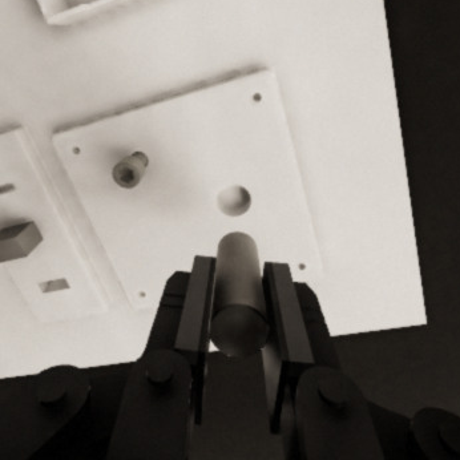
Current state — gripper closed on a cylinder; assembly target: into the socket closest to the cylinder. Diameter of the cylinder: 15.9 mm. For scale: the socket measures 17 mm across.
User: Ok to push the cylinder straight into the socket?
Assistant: No. Swing the cylinder's back end 10° away from the viewer, pivoting on its leading end. Shift the cylinder 3.3 mm to the left and 4.4 mm toward the viewer. Then push it straight in.

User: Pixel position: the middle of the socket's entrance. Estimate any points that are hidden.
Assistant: (233, 200)

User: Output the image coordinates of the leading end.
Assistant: (237, 249)

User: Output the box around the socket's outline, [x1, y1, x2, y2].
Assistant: [215, 184, 250, 216]

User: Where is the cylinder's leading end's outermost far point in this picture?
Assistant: (236, 268)

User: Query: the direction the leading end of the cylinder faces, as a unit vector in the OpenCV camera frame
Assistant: [0.09, -0.19, 0.98]

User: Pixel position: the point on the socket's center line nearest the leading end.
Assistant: (229, 239)

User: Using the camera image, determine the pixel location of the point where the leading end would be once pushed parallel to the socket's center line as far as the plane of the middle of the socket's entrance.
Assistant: (239, 209)

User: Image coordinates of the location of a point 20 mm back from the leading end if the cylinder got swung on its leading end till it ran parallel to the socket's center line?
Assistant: (235, 284)
